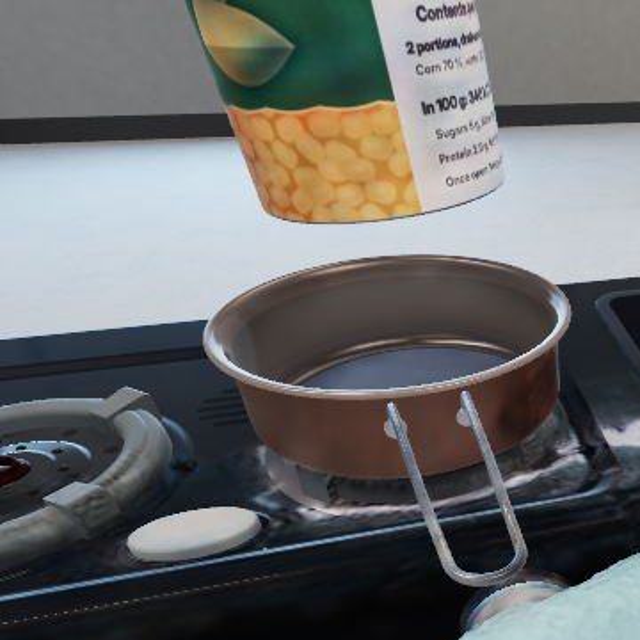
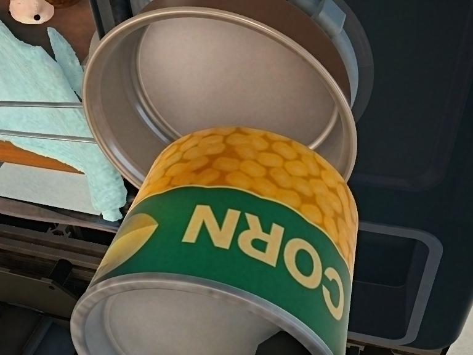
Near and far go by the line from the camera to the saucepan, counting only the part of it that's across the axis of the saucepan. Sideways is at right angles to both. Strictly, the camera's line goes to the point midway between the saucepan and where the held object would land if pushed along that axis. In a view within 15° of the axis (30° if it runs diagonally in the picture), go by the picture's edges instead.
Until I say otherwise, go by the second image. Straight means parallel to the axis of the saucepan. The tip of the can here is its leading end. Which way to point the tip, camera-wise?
Toward the camera.
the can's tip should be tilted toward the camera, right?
yes
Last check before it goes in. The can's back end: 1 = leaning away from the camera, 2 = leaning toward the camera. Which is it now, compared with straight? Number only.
2
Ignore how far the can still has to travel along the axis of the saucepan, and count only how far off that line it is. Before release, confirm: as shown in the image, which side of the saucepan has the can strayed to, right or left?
Right
